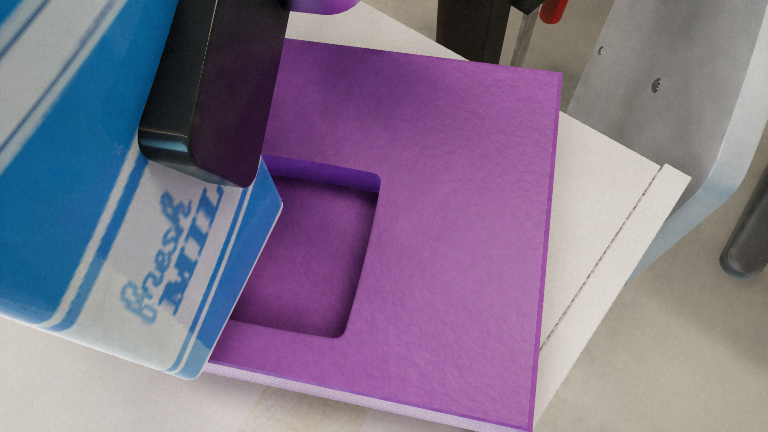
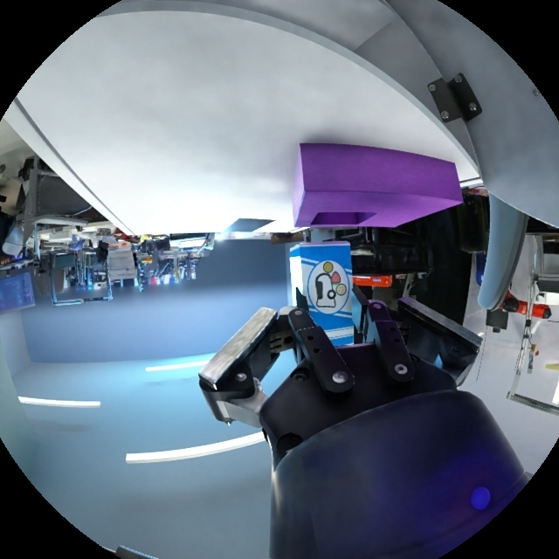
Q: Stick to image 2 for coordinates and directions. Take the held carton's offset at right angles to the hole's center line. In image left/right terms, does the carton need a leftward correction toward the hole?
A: No
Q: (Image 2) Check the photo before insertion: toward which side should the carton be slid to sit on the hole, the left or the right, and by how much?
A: The right, 19.4 mm
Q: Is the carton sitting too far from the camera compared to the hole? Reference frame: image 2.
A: Yes
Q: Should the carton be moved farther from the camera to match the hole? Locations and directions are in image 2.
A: No
